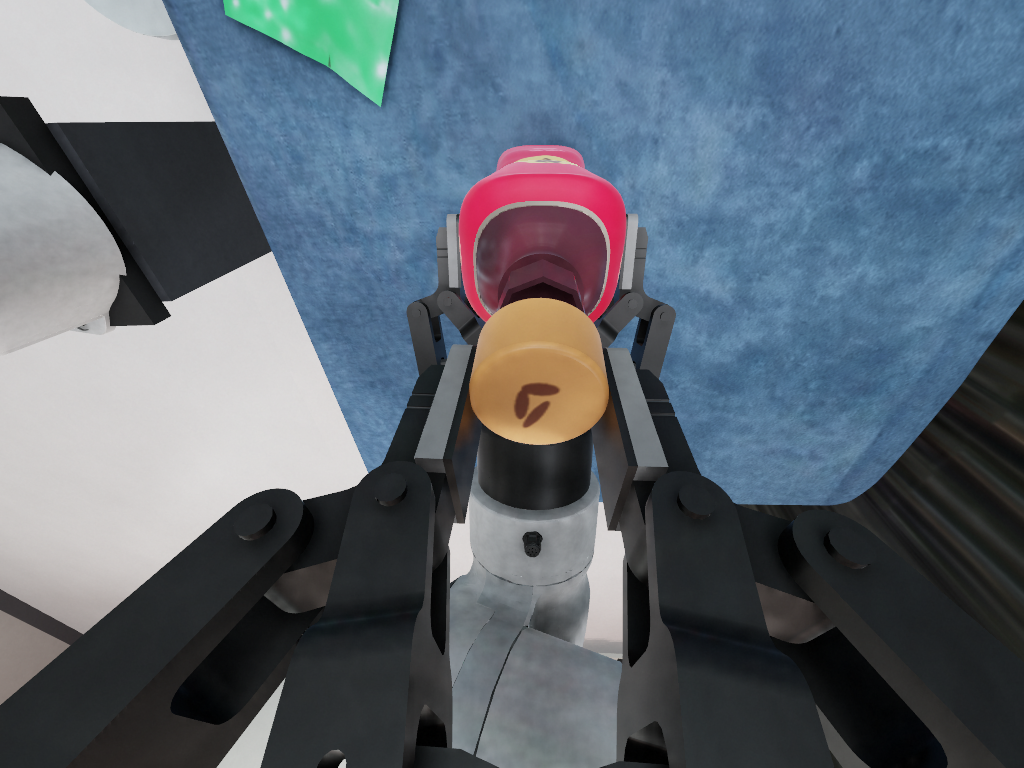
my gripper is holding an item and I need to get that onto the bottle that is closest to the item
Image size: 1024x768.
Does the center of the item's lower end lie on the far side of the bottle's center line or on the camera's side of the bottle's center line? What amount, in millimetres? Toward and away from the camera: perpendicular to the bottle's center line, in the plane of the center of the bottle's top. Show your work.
Leading end at (538, 352), bottle at (540, 321)
Gap along the axis ≈ 12.7 mm
Pushed straight on, it lands at (538, 328)
Its miss has a component of 6.8 px away from the camera
Scale that way ≈ 3.29 px/mm
Offset = 6.8 / 3.29 = 2.1 mm
Answer: far side, 2.1 mm

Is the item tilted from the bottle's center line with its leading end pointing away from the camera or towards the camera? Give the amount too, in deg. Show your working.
Leading end at (538, 352)
10 mm back along its center line: (538, 378)
If it were straight, that would be at (538, 375)
The difference has a component of 3.6 px away from the camera
At about 3.61 px/mm, that's 3.6 / 3.61 = 1.0 mm
Its rear end leans asin(1.0 / 10) = 6° that way, so its leading end points towards the camera
Answer: towards, 6°

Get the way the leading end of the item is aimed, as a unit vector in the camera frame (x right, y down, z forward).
[0.07, -0.67, 0.74]

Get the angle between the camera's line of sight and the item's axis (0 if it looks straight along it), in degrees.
37°

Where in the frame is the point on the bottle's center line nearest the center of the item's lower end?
(541, 344)
